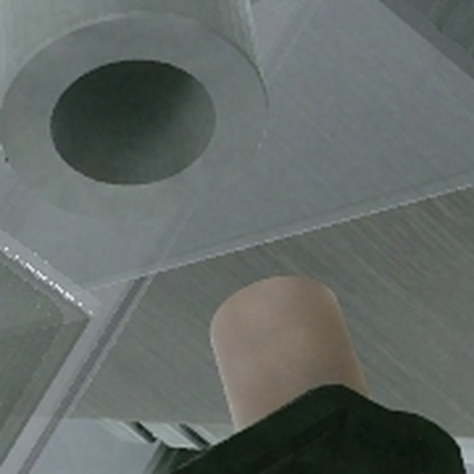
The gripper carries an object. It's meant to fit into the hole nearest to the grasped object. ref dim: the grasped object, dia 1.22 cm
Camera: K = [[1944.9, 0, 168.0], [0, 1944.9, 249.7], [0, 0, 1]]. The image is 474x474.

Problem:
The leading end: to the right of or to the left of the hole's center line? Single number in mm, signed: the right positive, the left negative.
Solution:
10.7
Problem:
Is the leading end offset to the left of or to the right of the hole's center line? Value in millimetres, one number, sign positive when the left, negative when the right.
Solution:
-10.7
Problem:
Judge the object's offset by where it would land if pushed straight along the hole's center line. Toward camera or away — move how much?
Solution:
1.4 mm toward the camera.
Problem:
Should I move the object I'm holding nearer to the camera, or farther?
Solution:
I should move it nearer.
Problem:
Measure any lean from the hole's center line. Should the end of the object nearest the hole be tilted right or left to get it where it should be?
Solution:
right
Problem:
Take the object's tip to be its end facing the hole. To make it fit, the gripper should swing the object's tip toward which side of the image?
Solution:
Right
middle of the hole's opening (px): (133, 124)
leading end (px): (274, 321)
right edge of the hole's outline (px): (215, 112)
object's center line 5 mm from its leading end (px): (286, 362)
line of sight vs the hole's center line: 41 deg
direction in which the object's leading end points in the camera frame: [-0.19, -0.72, 0.67]
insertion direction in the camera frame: [-0.09, -0.70, 0.71]
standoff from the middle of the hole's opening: 28.6 mm
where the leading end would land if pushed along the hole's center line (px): (238, 119)
